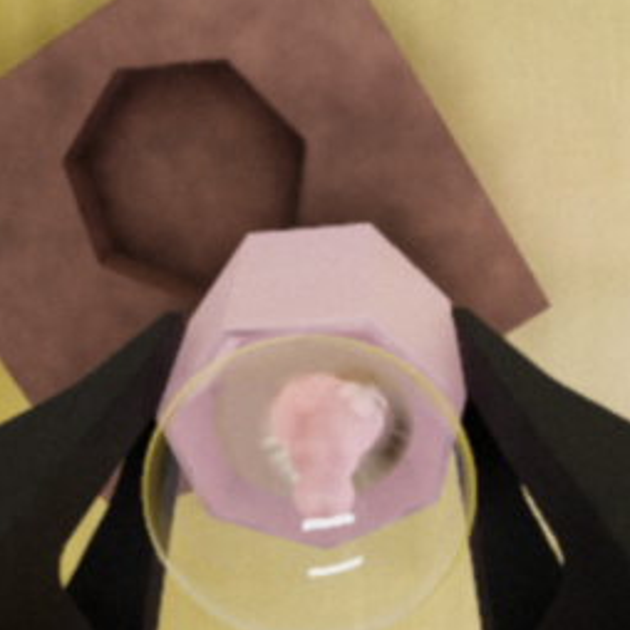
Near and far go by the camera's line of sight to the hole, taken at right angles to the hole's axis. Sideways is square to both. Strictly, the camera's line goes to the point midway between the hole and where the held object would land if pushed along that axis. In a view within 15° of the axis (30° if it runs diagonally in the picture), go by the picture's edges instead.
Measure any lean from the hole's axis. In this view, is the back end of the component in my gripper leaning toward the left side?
No
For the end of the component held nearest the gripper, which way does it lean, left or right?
right
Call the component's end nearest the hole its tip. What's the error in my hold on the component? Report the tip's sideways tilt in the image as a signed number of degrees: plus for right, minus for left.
-2°
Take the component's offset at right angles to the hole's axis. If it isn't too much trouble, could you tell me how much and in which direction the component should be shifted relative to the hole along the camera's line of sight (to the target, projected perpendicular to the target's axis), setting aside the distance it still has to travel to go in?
11.6 mm toward the camera
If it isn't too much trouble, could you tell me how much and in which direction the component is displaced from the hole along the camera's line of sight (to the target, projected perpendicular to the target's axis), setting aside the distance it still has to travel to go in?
11.6 mm away from the camera
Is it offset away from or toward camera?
Away
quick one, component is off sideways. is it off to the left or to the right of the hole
to the right
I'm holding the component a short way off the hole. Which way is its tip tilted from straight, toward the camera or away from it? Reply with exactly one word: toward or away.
toward
